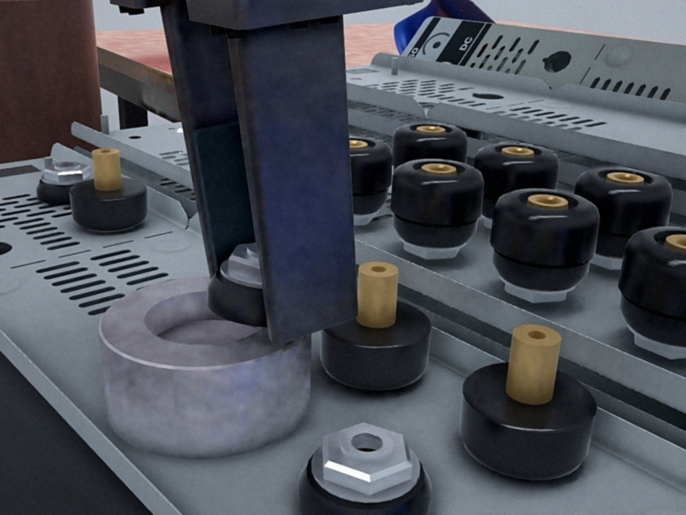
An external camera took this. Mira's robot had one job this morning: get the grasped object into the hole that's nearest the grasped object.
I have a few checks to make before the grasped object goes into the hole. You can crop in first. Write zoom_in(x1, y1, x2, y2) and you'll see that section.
zoom_in(70, 105, 480, 515)
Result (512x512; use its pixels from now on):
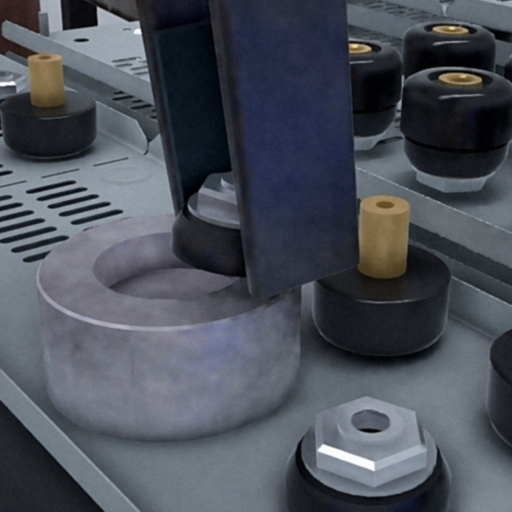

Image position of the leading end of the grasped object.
(244, 249)

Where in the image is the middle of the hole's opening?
(171, 263)

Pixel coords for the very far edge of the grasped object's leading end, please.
(241, 224)

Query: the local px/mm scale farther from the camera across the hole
2.1

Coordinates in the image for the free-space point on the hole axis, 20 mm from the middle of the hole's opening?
(168, 173)

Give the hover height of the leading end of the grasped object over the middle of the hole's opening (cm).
0.5 cm

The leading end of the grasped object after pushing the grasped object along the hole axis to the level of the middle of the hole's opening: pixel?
(244, 270)

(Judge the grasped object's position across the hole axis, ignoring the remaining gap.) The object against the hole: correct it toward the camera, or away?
away

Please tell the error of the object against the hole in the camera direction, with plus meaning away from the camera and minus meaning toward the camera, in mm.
-5 mm

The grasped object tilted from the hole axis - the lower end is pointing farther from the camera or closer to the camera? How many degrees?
Closer, 3.5°

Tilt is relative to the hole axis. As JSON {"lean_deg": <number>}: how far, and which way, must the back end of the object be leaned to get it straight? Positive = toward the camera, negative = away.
{"lean_deg": 3.5}

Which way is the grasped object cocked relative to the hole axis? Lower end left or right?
Left

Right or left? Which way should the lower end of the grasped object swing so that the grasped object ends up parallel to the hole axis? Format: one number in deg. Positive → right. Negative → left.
4.8
